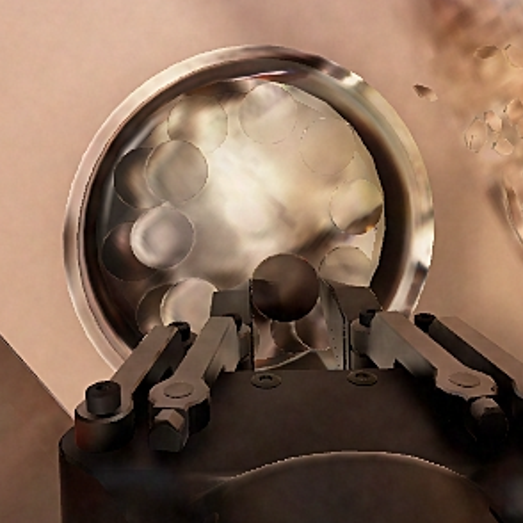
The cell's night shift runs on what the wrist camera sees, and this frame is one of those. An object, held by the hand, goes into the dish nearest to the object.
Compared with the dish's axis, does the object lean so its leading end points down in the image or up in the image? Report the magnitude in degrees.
up, 2 degrees
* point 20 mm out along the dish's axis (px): (274, 248)
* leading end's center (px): (284, 286)
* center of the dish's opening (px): (261, 236)
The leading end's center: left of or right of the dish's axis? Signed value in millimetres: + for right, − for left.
2.3
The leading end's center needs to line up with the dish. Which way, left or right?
left
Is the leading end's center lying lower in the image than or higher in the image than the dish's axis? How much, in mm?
lower, 12.4 mm
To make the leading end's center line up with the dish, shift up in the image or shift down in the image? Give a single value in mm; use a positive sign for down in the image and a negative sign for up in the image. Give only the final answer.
-12.4
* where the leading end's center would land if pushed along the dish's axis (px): (266, 267)
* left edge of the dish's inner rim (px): (77, 245)
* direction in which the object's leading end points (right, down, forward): [-0.02, -0.10, 0.99]
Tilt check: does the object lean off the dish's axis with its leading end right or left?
right
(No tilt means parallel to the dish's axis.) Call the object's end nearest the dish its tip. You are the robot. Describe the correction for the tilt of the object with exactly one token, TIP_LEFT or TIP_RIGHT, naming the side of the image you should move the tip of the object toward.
TIP_LEFT
